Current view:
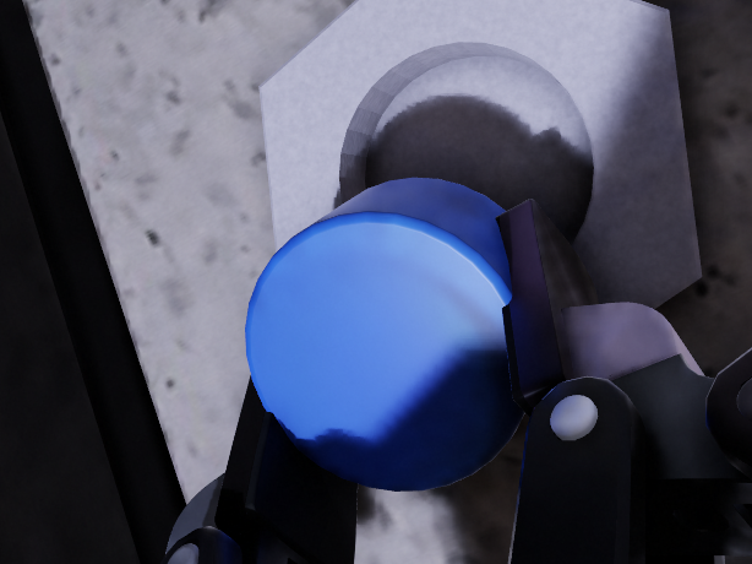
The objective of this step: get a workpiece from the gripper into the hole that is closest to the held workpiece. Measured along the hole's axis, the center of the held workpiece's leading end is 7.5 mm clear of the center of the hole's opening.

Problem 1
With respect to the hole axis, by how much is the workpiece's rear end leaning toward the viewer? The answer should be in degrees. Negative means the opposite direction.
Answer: 2
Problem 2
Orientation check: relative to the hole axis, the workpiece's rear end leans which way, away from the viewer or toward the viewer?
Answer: Toward
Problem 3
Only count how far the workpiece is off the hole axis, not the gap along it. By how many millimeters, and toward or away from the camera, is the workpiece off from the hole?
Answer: 5 mm away from the camera.
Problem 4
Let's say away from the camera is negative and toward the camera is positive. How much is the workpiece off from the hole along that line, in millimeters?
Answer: -5 mm
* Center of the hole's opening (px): (459,172)
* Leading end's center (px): (426,297)
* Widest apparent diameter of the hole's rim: 262 px
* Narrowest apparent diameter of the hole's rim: 252 px
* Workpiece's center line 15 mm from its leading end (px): (403,330)
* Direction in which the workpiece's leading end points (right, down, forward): [0.25, -0.23, 0.94]
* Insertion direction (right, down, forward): [0.31, 0.01, 0.95]
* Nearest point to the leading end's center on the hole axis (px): (448,170)
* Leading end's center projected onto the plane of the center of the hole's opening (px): (438,293)
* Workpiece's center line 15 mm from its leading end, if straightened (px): (397,306)
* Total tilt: 14 deg
